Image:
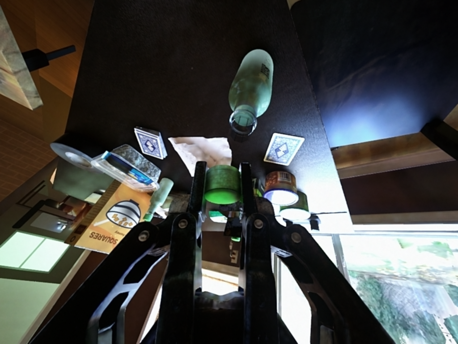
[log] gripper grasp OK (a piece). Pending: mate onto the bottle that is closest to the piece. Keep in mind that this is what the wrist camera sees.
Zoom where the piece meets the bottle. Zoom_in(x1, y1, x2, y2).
zoom_in(150, 110, 280, 240)
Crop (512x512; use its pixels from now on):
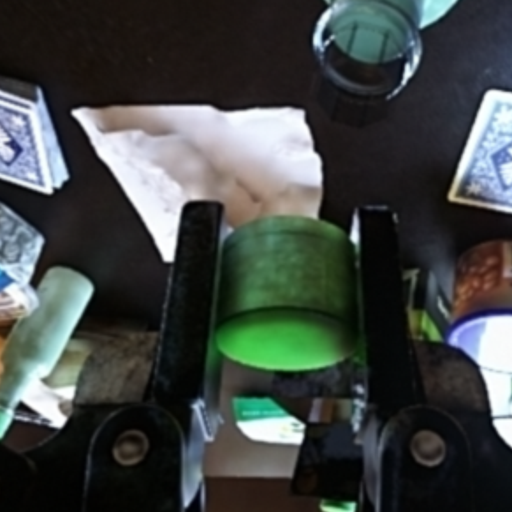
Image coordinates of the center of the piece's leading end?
(289, 255)
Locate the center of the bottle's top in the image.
(353, 97)
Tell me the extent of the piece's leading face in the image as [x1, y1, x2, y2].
[220, 213, 358, 289]
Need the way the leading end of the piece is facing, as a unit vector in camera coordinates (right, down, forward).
[0.01, -0.83, 0.56]
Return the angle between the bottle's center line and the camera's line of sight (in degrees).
39 deg
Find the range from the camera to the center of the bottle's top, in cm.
12.6 cm
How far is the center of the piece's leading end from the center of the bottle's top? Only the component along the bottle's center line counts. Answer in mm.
39.7 mm
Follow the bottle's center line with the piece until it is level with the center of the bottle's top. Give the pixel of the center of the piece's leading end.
(329, 117)
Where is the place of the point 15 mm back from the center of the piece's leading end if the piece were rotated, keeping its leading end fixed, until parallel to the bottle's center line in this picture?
(269, 325)
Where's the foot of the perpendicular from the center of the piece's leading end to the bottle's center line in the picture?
(317, 238)
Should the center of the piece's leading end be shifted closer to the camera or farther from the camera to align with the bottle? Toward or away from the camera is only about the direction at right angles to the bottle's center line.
closer
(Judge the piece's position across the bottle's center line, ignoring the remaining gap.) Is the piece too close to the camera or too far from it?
Too far
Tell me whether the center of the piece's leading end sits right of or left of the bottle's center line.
left
